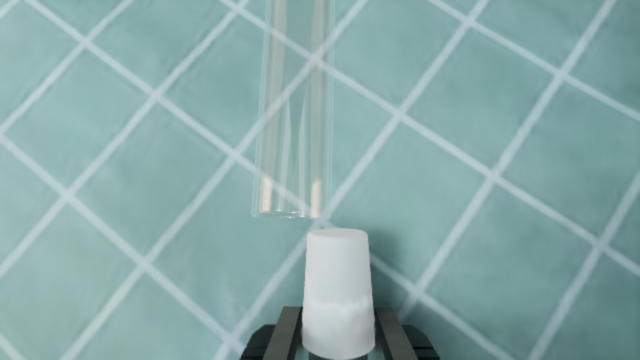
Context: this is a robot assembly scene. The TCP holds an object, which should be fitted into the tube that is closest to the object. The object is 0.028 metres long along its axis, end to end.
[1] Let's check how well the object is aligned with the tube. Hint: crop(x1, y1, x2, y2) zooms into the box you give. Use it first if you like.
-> crop(220, 90, 490, 360)
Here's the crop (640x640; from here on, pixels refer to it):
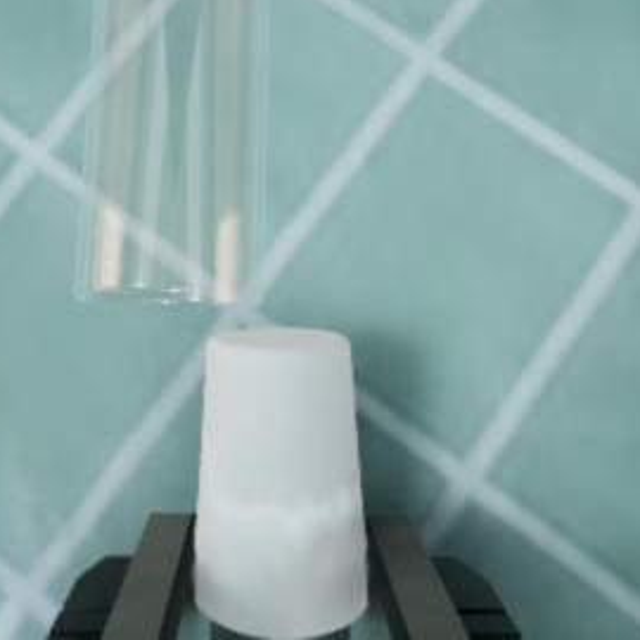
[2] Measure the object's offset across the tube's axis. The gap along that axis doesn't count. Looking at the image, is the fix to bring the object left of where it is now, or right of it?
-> The fix is to bring it left.
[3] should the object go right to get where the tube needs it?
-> no
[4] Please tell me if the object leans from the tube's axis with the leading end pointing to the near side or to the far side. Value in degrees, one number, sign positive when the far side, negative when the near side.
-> -10
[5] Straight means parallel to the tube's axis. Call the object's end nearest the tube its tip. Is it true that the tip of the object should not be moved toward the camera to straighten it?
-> Yes
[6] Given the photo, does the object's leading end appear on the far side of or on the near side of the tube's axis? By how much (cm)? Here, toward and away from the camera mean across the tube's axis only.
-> Unclear from this view: probably between 0.00 cm and 1.10 cm to the far side. I'd look again from closer, or from another side.
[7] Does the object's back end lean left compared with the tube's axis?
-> no
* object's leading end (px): (278,336)
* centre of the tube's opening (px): (169,301)
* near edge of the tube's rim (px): (161,294)
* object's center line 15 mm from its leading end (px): (279,471)
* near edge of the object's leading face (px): (284,348)
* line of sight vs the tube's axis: 86°
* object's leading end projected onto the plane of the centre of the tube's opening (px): (278,306)
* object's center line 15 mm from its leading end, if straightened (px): (276,477)
